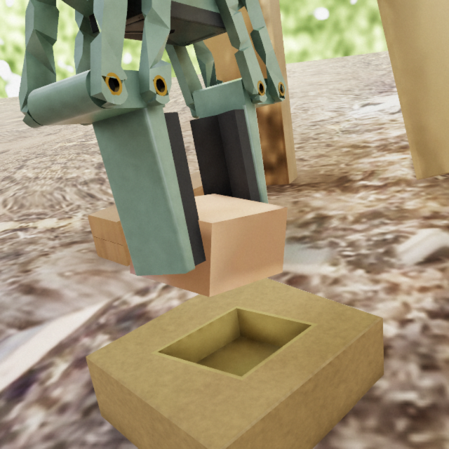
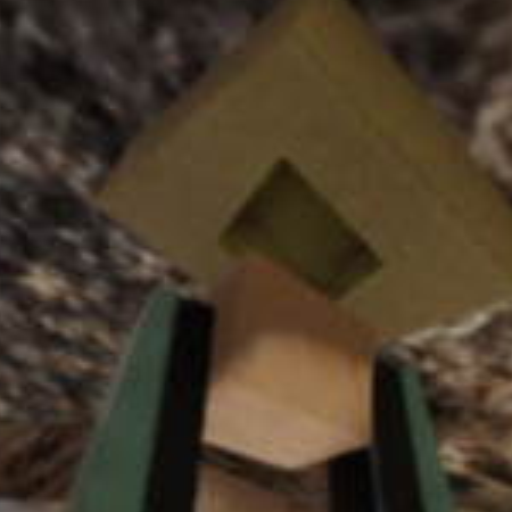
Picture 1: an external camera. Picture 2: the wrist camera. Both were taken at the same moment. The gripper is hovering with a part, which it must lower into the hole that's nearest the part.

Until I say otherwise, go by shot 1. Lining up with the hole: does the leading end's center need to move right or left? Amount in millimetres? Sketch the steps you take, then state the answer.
Leading end at (207, 272), hole at (235, 338)
Gap along the axis ≈ 29.2 mm
Pushed straight in, it lands at (217, 337)
Its miss has a component of 17.2 px left
Scale that way ≈ 2.51 px/mm
Offset = 17.2 / 2.51 = 6.9 mm
Answer: 6.9 mm right
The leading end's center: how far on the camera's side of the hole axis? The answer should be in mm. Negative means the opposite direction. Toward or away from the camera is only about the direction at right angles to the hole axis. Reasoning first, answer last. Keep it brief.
Shot 1: leading end at (207, 272), hole at (235, 338)
Shot 2: leading end at (281, 320), hole at (300, 249)
Let g be the gap along the axis, d the offset away from shot 1's camera, and s the offset to the right in shot 1
s ≈ -6.8 mm
In shot 1 it looks 25.6 mm out along the axis: 0.83 g + 0.55 d + 0.01 s = 25.6
In shot 2 it looks 0.3 mm across the axis (right is positive): 0.96 d + 0.29 s = 0.3
Solving: g = 29.4 mm, d = 2.4 mm
Answer: -2.4
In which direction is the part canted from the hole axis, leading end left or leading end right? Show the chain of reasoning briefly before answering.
Leading end at (207, 272)
20 mm back along its center line: (209, 222)
If it were straight, that would be at (200, 223)
The difference has a component of 9.4 px right
At about 2.72 px/mm, that's 9.4 / 2.72 = 3.5 mm
Its back end leans asin(3.5 / 20) = 10° that way, so its leading end points left
Answer: left
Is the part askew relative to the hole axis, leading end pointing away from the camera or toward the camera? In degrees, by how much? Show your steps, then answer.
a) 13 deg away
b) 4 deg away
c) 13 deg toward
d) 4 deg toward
Leading end at (207, 272)
20 mm back along its center line: (209, 222)
If it were straight, that would be at (200, 223)
The difference has a component of 1.4 px away from the camera
At about 0.95 px/mm, that's 1.4 / 0.95 = 1.5 mm
Its back end leans asin(1.5 / 20) = 4° that way, so its leading end points toward the camera
Answer: d
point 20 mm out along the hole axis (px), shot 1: (229, 294)
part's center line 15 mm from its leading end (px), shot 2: (272, 383)
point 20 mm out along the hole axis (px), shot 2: (283, 307)
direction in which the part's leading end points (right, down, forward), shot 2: [0.09, -0.84, 0.53]
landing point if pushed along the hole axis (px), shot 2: (306, 231)
